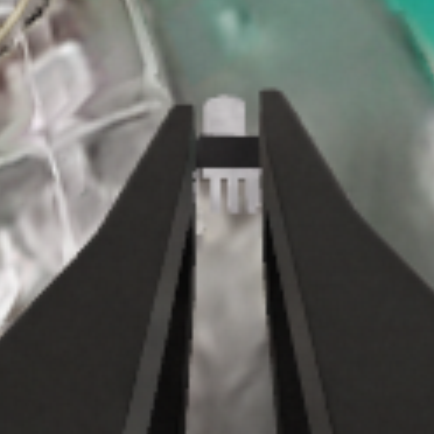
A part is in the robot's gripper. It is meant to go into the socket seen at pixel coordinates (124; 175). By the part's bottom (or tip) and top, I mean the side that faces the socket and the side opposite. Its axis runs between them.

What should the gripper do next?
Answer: Tilt the part's top 11° left, pivoting on its bottom. Shift the part 14.7 mm left. Then slide it straight in.
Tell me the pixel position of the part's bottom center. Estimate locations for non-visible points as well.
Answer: [218, 164]
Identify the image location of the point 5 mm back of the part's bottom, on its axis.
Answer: [226, 158]
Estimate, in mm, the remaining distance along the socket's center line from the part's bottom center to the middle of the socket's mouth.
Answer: Unclear when looking along the axis: roughly 0 to 6 mm. A side view would help.
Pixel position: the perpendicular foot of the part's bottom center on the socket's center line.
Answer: [122, 171]
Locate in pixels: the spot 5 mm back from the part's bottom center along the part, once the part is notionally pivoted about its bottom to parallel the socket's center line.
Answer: [219, 158]
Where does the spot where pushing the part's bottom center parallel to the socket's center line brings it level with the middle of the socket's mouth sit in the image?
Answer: [217, 168]
